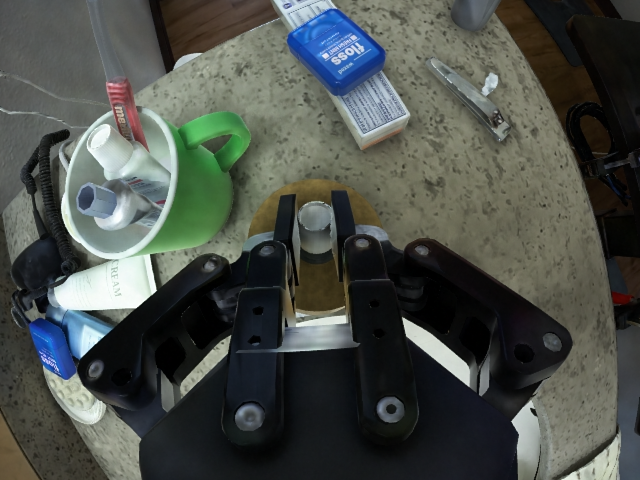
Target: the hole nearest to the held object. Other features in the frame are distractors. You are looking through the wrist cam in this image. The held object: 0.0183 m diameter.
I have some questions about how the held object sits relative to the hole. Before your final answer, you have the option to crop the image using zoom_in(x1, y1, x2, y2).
zoom_in(270, 200, 370, 300)
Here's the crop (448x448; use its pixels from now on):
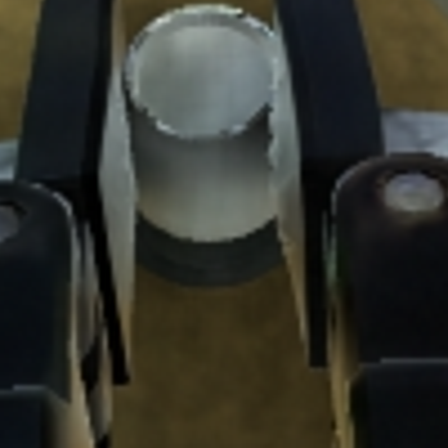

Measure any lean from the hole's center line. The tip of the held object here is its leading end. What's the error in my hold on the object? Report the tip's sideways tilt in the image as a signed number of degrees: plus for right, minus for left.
5°

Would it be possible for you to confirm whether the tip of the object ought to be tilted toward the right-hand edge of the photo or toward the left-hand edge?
It ought to be tilted toward the left-hand edge.

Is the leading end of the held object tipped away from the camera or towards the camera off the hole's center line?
towards

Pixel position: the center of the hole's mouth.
(209, 182)

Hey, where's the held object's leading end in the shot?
(211, 164)

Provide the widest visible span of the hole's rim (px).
179 px

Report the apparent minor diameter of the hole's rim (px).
169 px

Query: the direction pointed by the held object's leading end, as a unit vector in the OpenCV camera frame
[0.04, 0.44, 0.89]

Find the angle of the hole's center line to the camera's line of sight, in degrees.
17 degrees

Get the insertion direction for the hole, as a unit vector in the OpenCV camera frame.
[-0.04, 0.29, 0.96]

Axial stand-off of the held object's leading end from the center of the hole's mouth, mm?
8.6 mm

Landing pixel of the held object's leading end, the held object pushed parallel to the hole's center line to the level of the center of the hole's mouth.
(209, 188)
